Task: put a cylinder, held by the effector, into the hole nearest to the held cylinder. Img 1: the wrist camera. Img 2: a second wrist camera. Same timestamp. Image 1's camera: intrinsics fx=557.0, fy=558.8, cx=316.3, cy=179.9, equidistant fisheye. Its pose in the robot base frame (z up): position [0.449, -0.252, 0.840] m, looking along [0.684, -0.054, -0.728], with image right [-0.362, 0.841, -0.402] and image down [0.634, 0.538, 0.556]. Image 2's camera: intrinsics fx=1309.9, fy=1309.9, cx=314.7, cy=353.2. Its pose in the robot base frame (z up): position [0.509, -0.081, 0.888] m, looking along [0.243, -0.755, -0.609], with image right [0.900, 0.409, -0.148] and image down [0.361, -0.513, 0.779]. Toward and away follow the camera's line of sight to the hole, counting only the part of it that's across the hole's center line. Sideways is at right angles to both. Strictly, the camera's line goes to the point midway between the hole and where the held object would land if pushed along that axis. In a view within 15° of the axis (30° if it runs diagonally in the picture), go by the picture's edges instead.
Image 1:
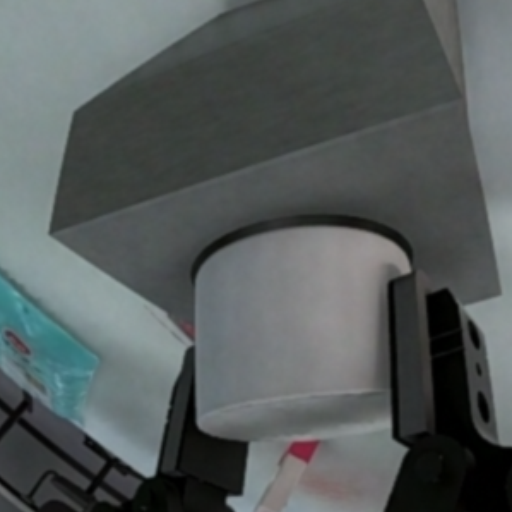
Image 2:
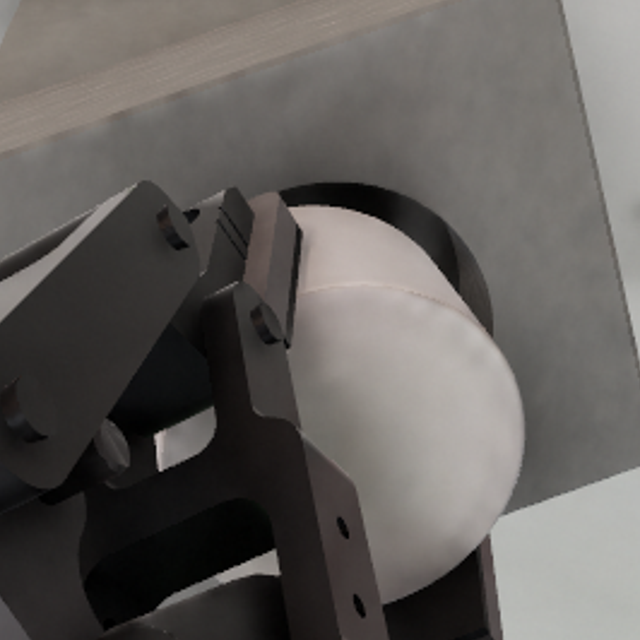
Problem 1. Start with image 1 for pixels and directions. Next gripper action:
Shift the cylinder 4.8 mm away from the viewer. Then push it straight in.
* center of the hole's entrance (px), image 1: (303, 275)
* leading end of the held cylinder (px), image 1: (302, 278)
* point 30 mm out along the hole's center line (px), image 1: (314, 385)
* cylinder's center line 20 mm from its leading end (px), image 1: (310, 353)
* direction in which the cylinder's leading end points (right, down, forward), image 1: [-0.09, -0.81, 0.58]
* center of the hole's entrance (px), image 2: (328, 347)
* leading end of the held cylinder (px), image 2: (304, 356)
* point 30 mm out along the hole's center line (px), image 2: (362, 423)
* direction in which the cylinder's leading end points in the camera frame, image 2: [-0.18, -0.40, 0.90]
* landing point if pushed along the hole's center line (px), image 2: (301, 348)
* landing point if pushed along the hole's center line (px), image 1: (301, 267)
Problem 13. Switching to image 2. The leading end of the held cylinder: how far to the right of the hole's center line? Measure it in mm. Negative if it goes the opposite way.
-4.4
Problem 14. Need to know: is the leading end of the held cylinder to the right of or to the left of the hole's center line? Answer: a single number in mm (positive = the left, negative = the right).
+4.4
